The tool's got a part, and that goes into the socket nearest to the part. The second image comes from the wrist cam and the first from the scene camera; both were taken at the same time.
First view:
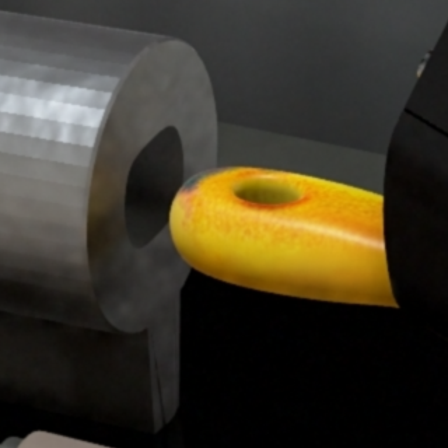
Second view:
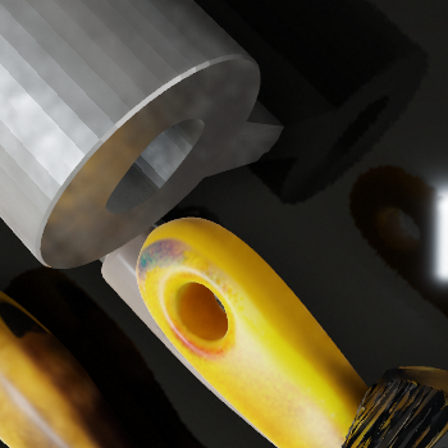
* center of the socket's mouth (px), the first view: (154, 187)
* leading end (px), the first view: (172, 210)
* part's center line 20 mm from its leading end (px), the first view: (291, 234)
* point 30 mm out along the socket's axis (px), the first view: (332, 218)
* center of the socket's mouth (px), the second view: (155, 166)
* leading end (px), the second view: (153, 230)
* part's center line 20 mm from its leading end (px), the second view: (236, 321)
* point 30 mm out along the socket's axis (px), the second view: (282, 299)
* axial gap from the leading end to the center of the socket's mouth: 0.0068 m
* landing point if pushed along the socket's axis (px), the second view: (126, 201)
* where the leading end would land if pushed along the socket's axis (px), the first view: (132, 203)

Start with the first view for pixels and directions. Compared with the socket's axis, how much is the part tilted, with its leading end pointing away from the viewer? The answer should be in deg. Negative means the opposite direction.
0

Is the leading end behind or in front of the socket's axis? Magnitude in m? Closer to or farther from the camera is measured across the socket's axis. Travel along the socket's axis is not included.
in front, 0.0071 m

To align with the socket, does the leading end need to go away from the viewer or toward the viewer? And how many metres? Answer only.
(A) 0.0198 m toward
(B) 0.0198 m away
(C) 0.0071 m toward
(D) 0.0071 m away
D
